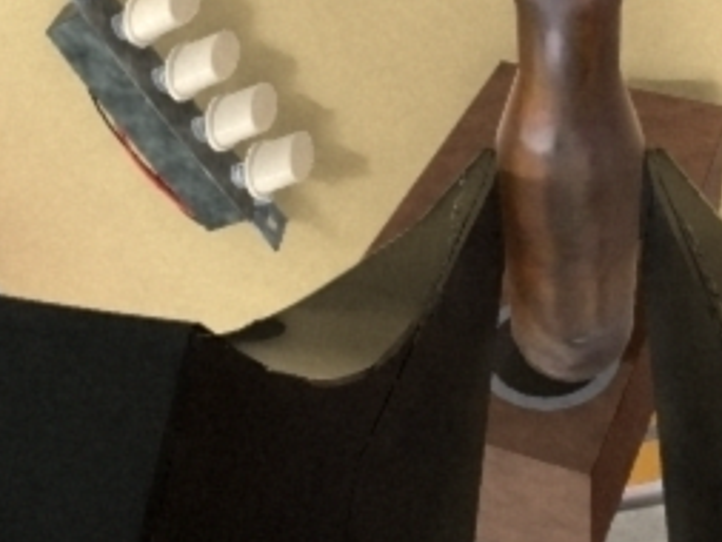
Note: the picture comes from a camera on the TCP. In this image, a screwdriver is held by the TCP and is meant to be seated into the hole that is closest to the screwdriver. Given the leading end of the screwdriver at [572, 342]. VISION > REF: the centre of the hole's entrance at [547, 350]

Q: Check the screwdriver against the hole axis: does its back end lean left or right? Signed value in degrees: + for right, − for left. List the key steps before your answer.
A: Leading end at [572, 342]
50 mm back along its center line: [570, 144]
If it were straight, that would be at [569, 128]
The difference has a component of 0.5 px left
At about 7.04 px/mm, that's 0.5 / 7.04 = 0.1 mm
Its back end leans asin(0.1 / 50) = 0° that way
Final answer: 0
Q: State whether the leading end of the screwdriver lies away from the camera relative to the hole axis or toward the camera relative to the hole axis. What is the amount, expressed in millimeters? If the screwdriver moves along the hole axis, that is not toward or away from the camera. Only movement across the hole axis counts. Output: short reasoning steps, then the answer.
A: Leading end at [572, 342], hole at [547, 350]
Gap along the axis ≈ 4.9 mm
Pushed straight in, it lands at [572, 359]
Its miss has a component of 9.1 px toward the camera
Scale that way ≈ 4.31 px/mm
Offset = 9.1 / 4.31 = 2.1 mm
Final answer: 2.1 mm toward
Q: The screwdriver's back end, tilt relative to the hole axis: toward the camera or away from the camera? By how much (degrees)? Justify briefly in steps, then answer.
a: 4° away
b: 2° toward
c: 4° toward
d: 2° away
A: If it were straight, the screwdriver would be seen about 38° from end-on
It's seen about 34° from end-on
Its back end leans 38 - 34 = 4° toward the camera, so its leading end points away from the camera
Final answer: c
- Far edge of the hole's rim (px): [546, 306]
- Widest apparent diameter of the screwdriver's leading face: 103 px
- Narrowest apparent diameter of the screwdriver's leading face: 83 px
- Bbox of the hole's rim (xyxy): [487, 306, 606, 398]
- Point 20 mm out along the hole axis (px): [544, 278]
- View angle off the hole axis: 37°
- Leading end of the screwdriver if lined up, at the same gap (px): [546, 334]
